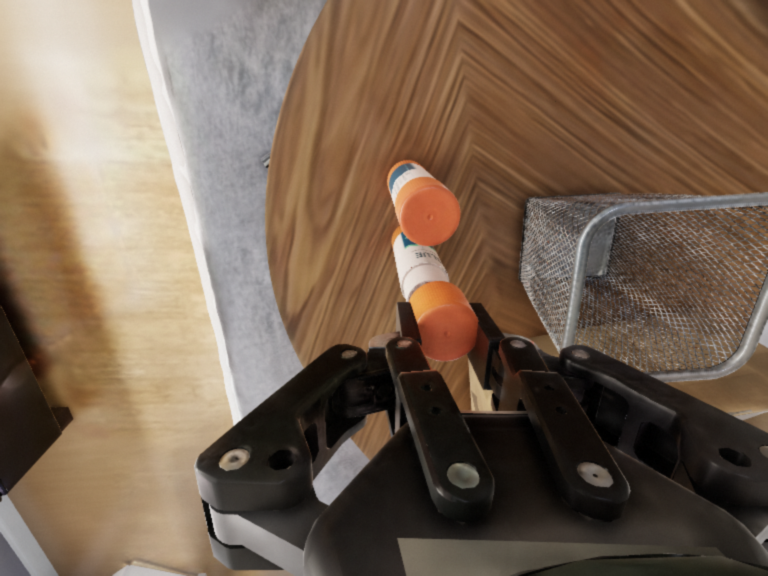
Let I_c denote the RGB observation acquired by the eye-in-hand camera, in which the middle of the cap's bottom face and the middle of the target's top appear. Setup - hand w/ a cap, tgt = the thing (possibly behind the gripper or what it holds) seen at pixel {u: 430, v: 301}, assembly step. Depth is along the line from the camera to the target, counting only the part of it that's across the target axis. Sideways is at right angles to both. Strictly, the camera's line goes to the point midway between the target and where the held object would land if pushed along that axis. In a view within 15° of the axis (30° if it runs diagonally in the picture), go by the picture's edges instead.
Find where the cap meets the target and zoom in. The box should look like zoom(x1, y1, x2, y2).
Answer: zoom(360, 260, 490, 390)
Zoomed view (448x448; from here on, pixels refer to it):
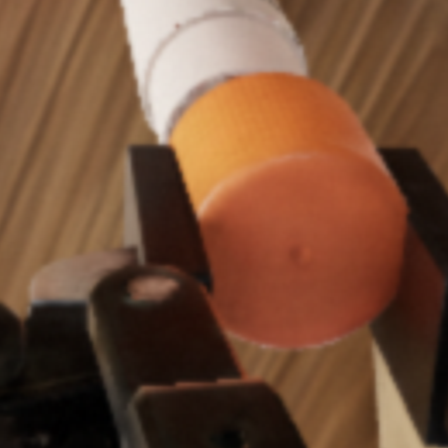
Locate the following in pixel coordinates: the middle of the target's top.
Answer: (244,143)
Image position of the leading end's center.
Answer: (265,167)
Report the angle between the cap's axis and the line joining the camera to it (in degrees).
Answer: 27°
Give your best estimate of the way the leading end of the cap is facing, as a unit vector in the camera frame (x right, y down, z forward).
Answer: [-0.03, -0.37, 0.93]
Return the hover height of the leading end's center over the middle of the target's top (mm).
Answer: 13 mm
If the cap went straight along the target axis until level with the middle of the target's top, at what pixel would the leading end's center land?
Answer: (250,125)
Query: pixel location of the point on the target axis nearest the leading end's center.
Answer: (258,185)
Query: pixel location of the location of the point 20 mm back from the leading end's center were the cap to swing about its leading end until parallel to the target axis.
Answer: (294,245)
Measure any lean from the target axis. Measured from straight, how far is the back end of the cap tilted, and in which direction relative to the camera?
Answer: 3°, toward the camera
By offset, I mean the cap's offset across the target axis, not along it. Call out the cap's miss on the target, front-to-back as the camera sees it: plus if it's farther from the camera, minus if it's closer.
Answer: -2 mm
